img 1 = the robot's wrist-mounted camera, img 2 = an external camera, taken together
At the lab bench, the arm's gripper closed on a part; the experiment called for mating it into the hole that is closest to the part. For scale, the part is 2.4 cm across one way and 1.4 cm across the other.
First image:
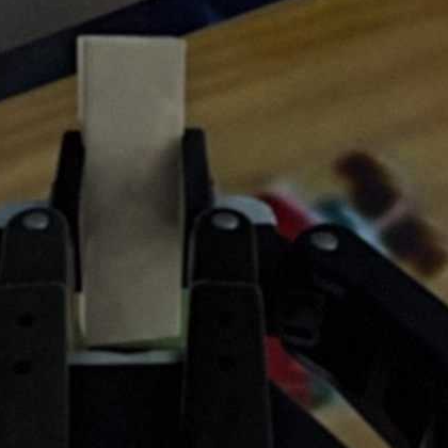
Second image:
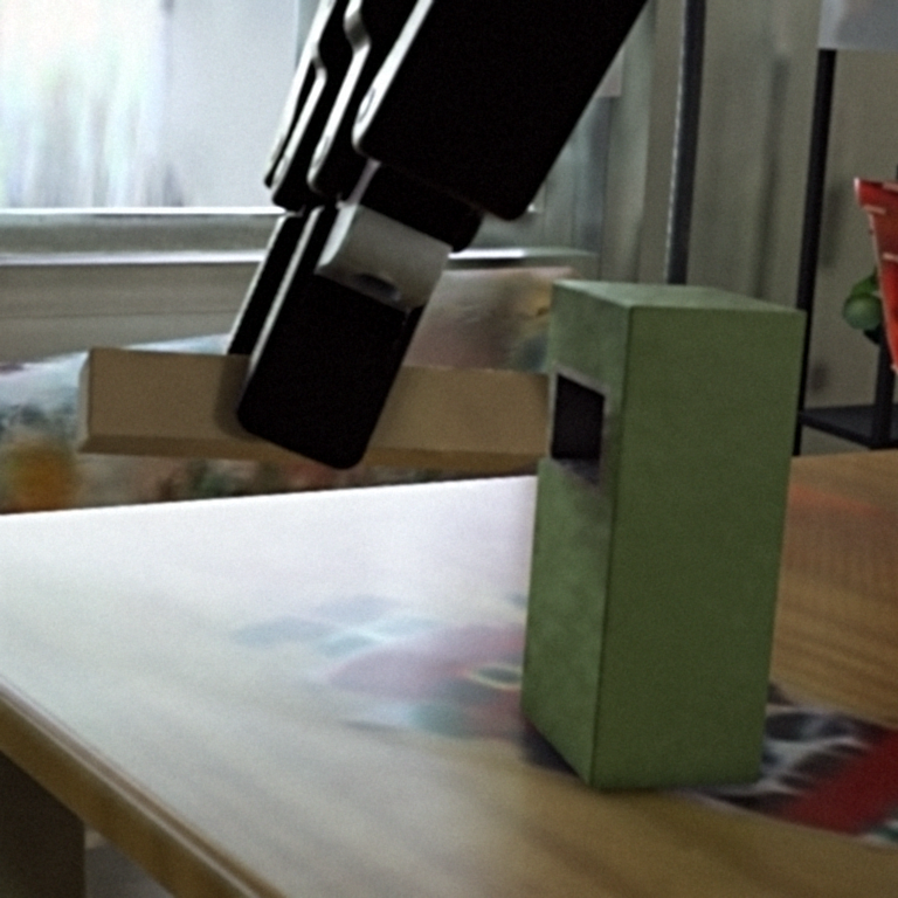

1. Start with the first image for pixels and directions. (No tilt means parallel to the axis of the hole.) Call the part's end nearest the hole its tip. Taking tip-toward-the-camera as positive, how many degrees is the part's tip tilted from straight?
-2 degrees

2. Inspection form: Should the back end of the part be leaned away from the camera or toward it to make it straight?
The back end should be leaned 2° away from the camera.

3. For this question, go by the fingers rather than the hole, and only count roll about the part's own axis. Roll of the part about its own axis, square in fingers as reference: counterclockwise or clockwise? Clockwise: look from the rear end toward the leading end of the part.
Counterclockwise

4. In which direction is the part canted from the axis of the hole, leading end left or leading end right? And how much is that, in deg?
0 degrees

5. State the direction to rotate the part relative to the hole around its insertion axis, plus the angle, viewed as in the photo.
clockwise, 18°

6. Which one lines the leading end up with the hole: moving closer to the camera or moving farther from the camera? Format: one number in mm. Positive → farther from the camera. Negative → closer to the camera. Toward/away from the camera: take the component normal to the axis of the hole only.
0.4

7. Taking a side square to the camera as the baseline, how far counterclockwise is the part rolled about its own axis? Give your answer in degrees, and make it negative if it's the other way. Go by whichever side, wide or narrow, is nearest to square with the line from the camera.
10
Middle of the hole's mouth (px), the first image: (130, 361)
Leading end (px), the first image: (128, 329)
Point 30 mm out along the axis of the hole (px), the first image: (130, 250)
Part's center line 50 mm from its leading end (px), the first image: (129, 140)
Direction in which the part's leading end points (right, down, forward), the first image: [-0.02, 0.99, 0.17]
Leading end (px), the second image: (527, 424)
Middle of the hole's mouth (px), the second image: (576, 427)
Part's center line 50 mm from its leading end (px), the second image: (237, 409)
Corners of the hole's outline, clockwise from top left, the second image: (556, 372), (605, 394), (598, 487), (550, 458)
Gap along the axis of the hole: 9.0 mm
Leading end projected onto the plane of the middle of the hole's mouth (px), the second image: (577, 425)
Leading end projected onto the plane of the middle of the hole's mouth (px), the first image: (128, 362)
